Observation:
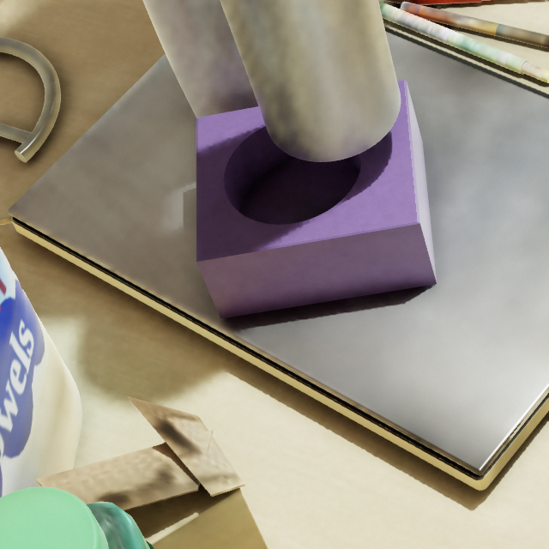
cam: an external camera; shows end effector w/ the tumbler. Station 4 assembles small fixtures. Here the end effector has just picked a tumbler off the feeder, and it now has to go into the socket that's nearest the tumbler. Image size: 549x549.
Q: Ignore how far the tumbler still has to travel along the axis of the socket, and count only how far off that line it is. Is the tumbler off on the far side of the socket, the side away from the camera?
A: Yes
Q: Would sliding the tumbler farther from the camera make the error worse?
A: Yes
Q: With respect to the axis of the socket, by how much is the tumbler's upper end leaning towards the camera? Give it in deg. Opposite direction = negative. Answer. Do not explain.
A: -0.2
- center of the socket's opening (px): (292, 169)
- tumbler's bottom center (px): (333, 112)
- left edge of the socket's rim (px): (225, 191)
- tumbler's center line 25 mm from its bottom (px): (324, 79)
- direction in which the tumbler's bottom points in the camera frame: [0.22, 0.61, 0.76]
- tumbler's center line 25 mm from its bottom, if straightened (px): (323, 79)
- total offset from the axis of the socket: 31 mm
